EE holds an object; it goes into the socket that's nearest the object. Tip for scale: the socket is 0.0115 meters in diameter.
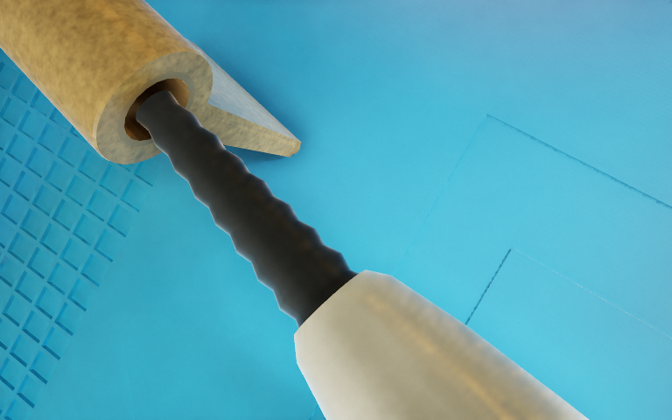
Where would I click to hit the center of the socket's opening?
[157, 110]
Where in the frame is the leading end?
[154, 106]
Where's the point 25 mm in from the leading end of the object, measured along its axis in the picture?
[267, 232]
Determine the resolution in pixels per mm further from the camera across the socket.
3.8
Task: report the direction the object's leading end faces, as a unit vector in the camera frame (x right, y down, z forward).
[-0.67, -0.72, 0.19]
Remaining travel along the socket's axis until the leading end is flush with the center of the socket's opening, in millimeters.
1.1 mm
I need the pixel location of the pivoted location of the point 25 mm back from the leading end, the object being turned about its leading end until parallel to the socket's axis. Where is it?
[269, 222]
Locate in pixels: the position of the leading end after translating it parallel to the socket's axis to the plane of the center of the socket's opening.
[149, 102]
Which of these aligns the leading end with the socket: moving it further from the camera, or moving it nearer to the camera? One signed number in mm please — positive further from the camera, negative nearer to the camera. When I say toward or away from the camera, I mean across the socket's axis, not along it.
+2.9
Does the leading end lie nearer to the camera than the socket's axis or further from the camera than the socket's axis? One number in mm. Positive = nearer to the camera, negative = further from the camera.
+2.9
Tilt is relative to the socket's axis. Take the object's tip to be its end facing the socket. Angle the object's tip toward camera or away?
away
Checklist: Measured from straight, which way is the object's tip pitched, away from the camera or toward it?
The tip is pitched 6.7° toward the camera.
